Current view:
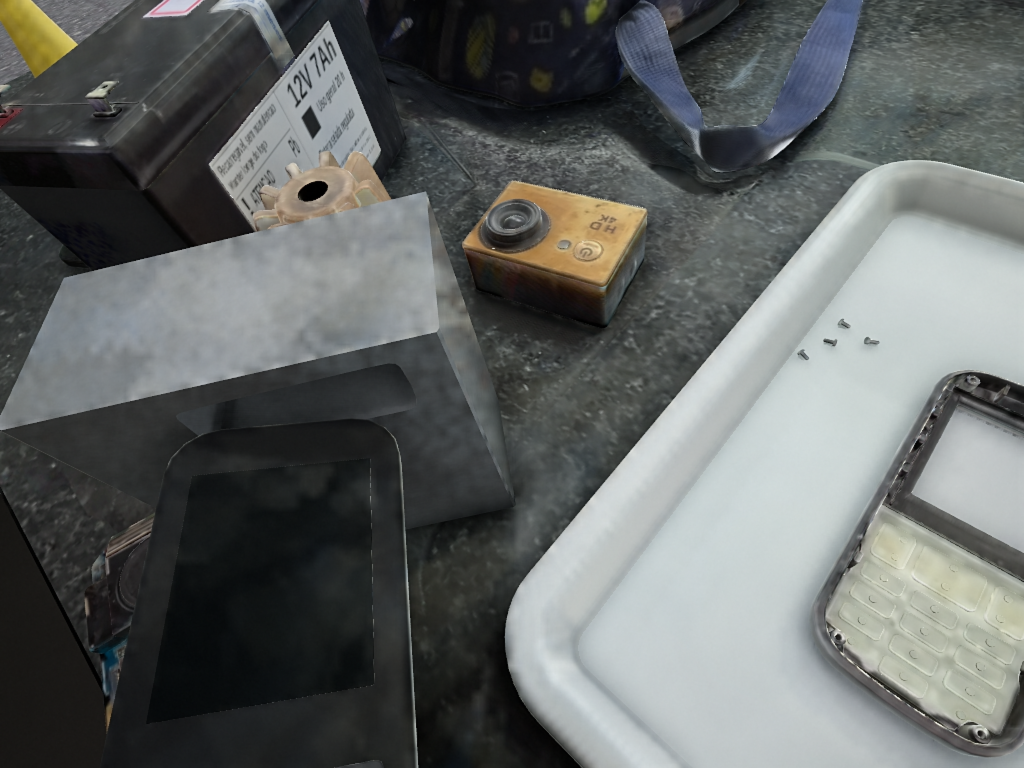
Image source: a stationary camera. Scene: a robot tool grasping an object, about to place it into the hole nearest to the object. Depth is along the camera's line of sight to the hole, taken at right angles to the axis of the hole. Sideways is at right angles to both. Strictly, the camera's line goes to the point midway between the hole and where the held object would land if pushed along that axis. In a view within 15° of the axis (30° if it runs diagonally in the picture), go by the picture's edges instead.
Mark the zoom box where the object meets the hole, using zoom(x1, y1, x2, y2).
zoom(40, 208, 600, 768)
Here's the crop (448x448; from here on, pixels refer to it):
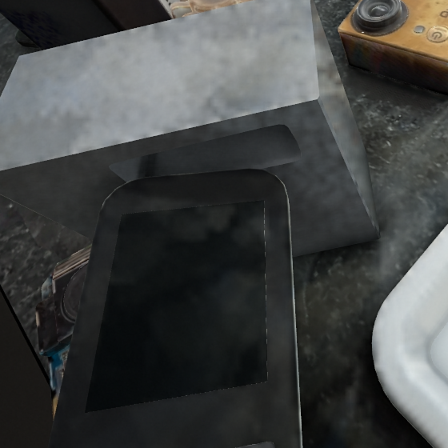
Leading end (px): (204, 183)
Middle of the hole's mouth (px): (208, 160)
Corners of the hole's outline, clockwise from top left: (101, 163), (285, 122), (306, 158), (143, 194)
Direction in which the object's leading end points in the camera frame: [-0.17, -0.81, 0.56]
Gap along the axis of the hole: 2.7 mm
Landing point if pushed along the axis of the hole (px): (204, 174)
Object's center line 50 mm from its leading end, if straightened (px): (184, 399)

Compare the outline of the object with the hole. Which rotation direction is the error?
Clockwise

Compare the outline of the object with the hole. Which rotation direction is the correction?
Counterclockwise

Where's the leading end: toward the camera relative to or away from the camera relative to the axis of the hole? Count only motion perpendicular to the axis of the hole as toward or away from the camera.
Away

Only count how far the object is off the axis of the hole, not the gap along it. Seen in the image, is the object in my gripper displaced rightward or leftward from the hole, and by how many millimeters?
Leftward, 0.7 mm

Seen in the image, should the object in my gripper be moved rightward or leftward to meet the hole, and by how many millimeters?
Rightward, 0.7 mm
